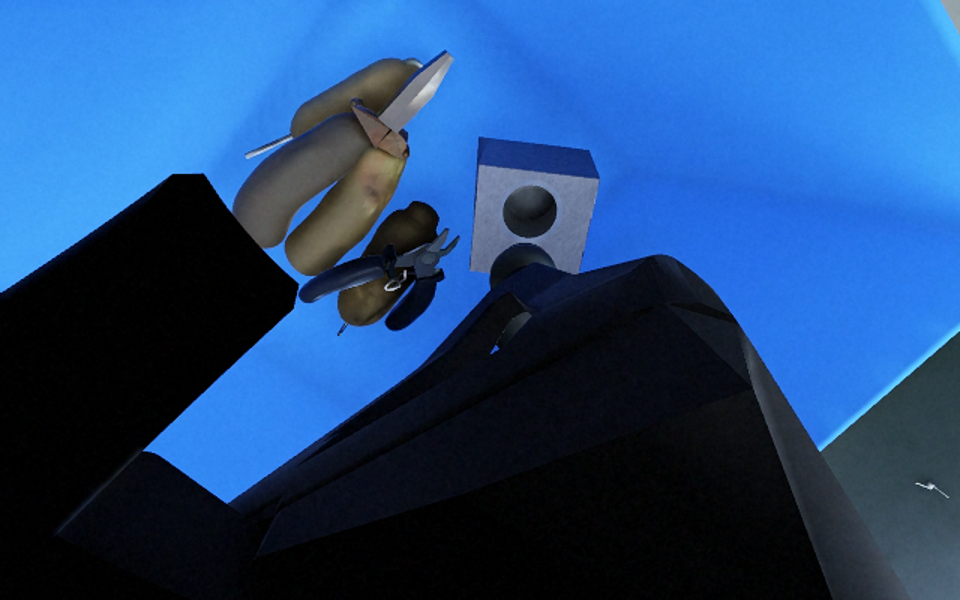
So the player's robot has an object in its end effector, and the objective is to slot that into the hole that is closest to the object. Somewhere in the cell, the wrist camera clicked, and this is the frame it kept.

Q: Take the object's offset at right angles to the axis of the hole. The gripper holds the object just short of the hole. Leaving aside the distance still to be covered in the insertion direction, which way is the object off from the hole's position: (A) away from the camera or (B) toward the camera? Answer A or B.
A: B
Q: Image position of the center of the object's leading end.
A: (525, 264)
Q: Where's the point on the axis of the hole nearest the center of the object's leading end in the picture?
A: (526, 274)
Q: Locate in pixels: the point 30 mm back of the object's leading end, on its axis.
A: (520, 320)
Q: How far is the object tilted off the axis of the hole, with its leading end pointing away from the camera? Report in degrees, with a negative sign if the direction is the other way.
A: 1
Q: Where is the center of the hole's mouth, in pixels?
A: (529, 212)
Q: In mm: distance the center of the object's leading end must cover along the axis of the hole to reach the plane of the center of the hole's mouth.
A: 52.6 mm
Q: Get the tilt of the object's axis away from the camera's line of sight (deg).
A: 26°
